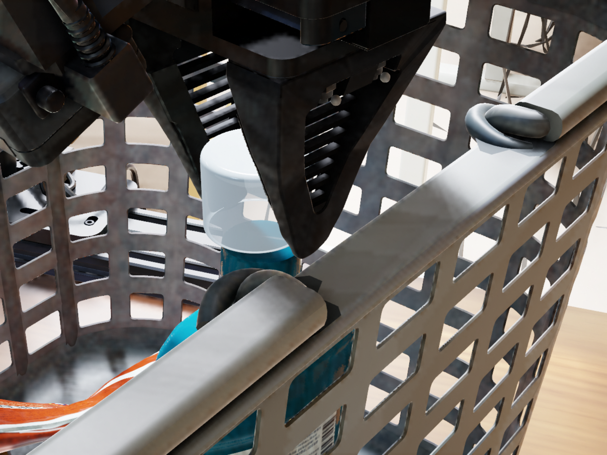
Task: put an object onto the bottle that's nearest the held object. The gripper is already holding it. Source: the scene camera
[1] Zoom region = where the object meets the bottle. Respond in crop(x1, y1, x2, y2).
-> crop(210, 160, 360, 310)
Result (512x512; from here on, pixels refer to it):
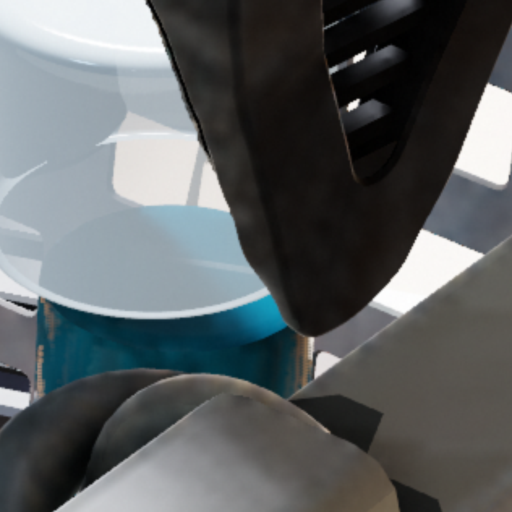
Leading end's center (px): (155, 222)
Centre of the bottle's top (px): (177, 267)
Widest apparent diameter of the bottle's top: 276 px
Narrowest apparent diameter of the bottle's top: 144 px
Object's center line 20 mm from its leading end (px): (153, 36)
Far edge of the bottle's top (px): (180, 197)
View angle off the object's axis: 57°
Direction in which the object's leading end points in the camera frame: [-0.01, 0.84, 0.54]
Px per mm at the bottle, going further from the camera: 5.6
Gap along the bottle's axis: 5.0 mm
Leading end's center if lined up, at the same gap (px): (179, 221)
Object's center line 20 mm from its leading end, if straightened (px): (162, 33)
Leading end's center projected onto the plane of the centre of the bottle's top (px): (153, 268)

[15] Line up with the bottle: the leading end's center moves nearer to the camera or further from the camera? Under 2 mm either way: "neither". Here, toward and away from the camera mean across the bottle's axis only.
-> neither

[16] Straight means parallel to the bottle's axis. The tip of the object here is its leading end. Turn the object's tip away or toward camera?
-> toward

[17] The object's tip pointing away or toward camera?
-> away

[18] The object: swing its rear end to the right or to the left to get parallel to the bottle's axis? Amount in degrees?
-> Right, 2°
